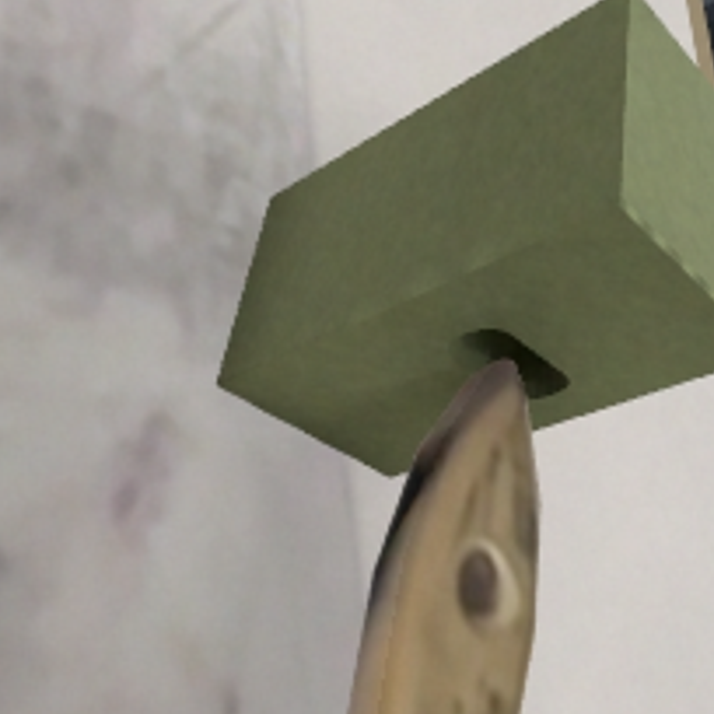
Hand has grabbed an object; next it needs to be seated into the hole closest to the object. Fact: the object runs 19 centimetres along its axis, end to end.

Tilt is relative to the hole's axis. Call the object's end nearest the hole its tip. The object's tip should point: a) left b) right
a

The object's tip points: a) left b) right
b

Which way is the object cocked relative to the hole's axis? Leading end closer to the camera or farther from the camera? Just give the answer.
farther

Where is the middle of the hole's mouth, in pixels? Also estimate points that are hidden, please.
[508, 366]

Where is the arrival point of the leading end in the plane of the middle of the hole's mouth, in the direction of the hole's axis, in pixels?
[502, 352]

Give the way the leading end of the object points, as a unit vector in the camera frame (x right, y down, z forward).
[0.09, -0.81, 0.58]

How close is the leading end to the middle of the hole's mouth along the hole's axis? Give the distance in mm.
2 mm

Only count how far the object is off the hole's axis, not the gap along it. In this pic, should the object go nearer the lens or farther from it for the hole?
Farther

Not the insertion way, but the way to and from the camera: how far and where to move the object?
3 mm farther from the camera

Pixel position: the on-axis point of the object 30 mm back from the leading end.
[467, 569]

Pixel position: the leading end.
[500, 365]
